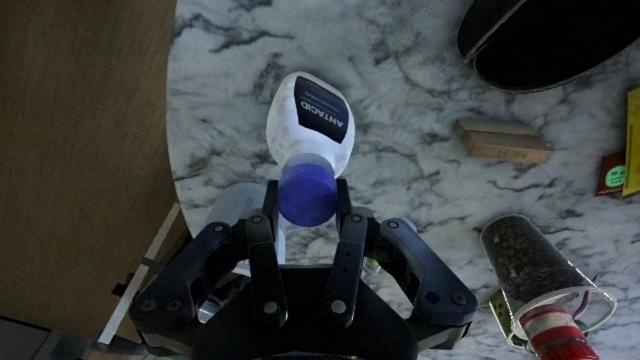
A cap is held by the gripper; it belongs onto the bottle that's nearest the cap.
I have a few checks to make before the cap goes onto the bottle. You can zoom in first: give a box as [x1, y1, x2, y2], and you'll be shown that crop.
[250, 120, 360, 230]
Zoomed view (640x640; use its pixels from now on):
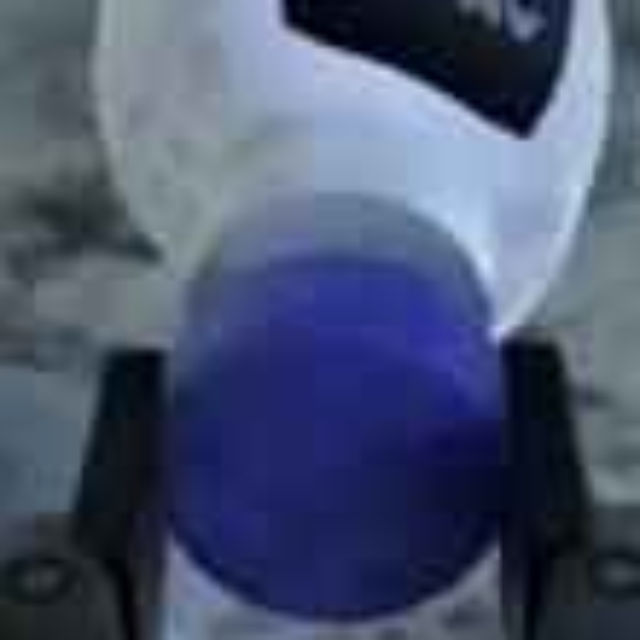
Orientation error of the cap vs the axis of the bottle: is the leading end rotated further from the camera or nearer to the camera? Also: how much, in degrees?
5° further
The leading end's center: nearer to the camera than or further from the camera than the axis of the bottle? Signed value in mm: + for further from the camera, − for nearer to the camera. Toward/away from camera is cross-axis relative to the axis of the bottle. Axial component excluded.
+6.1
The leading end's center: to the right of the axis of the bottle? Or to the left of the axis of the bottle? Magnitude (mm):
0.6 mm right
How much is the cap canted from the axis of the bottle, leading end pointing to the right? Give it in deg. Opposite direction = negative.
-1
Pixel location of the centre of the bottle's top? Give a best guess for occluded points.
x=337, y=325
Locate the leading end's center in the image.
x=337, y=406
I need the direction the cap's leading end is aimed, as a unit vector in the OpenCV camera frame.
[-0.02, -0.52, 0.85]
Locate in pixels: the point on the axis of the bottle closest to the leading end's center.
x=334, y=363
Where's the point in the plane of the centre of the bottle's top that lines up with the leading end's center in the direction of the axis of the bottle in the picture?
x=339, y=368
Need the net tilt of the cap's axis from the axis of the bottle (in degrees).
5
